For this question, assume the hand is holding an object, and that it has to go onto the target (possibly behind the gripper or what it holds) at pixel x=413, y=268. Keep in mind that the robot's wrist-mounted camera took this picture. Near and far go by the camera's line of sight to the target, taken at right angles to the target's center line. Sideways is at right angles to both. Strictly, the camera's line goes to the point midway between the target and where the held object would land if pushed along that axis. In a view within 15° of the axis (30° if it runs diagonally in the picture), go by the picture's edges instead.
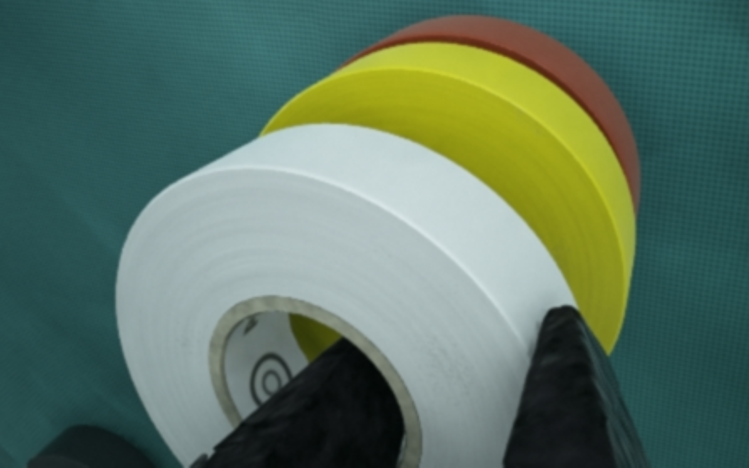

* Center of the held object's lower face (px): (366, 336)
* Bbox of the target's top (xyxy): [237, 68, 626, 433]
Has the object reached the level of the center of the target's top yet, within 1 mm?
No
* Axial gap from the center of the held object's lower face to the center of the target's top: 16 mm
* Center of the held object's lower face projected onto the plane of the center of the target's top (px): (399, 289)
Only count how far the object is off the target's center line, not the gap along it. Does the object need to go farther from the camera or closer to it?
Closer to the camera, by 6 mm.
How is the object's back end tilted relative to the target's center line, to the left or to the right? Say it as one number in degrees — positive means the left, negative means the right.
4
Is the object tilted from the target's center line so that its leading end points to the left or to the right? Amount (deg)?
Right, 4°
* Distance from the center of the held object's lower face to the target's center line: 6 mm
